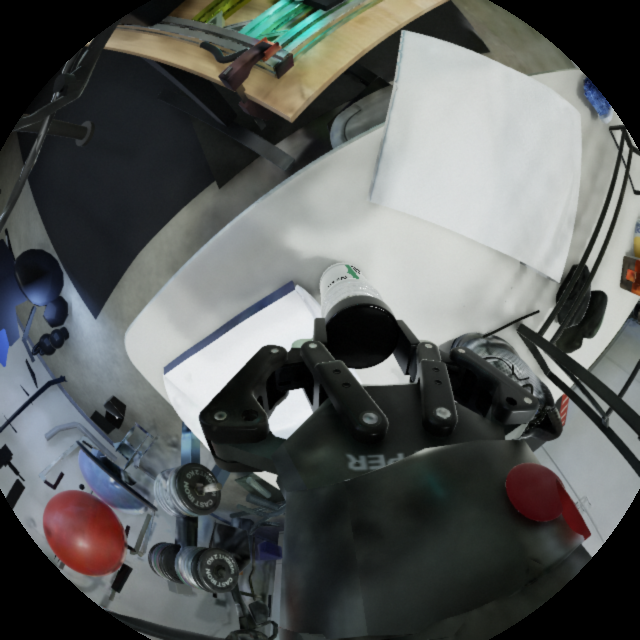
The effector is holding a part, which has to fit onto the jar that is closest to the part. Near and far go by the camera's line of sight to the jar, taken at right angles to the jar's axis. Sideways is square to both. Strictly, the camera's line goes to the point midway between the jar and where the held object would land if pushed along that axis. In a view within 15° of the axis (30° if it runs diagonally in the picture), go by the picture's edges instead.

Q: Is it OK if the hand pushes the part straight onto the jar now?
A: Not yet. Swing the part's back end 4° right and 6° closer to the camera, pivoting on its leading end. Shift the part 4.5 mm closer to the camera. Then guide it straight on.
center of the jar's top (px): (356, 320)
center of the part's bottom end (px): (359, 329)
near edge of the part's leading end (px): (346, 297)
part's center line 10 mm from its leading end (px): (361, 337)
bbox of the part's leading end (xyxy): [322, 294, 395, 358]
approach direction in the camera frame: [-0.01, -0.38, 0.93]
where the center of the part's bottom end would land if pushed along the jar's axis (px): (358, 326)
